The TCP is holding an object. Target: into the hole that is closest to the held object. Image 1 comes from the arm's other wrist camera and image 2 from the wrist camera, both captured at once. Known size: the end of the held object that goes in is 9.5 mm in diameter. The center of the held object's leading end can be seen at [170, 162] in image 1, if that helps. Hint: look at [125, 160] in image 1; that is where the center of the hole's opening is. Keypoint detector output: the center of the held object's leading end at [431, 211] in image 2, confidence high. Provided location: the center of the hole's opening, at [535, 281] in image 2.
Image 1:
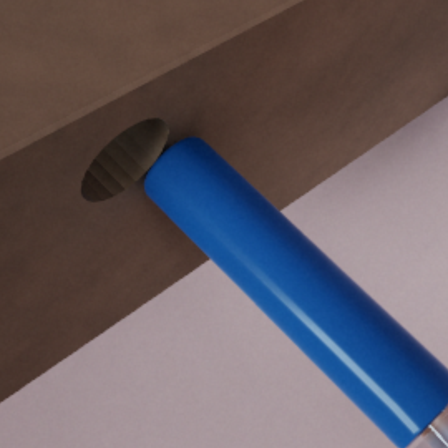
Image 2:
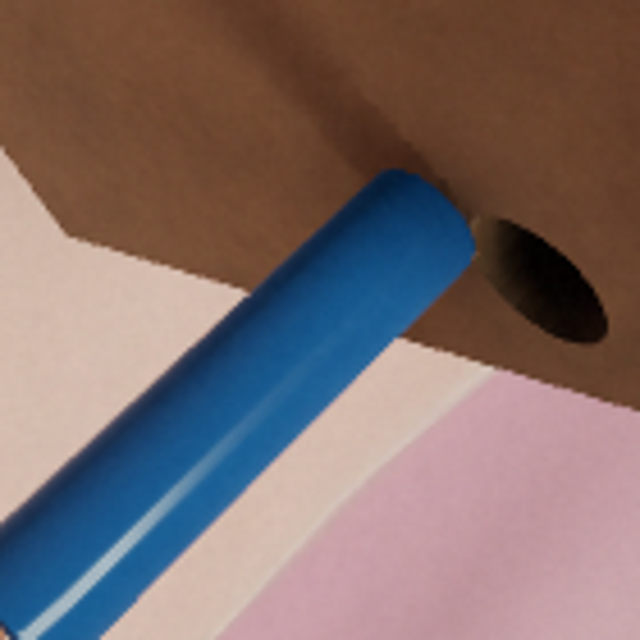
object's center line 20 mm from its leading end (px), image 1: [297, 285]
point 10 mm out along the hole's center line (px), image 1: [191, 227]
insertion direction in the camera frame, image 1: [-0.71, -0.70, 0.12]
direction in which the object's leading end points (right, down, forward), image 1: [-0.72, -0.69, 0.10]
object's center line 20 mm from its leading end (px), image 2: [226, 409]
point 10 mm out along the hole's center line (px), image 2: [435, 385]
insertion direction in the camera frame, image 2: [0.70, -0.68, 0.19]
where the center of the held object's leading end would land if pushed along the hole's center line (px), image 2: [433, 209]
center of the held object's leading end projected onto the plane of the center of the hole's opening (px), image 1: [169, 161]
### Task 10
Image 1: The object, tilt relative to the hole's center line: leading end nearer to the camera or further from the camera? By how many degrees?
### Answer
nearer, 1°
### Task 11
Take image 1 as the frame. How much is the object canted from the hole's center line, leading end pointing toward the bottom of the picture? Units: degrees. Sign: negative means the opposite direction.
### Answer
1
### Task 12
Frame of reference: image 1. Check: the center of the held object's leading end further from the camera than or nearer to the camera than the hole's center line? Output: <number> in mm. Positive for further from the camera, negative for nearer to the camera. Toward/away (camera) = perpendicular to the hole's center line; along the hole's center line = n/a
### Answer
8
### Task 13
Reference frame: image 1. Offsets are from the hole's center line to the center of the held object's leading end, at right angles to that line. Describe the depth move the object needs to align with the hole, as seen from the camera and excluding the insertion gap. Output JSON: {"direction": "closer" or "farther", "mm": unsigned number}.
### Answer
{"direction": "closer", "mm": 8}
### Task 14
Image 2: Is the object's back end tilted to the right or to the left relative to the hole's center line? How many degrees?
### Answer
left, 1°
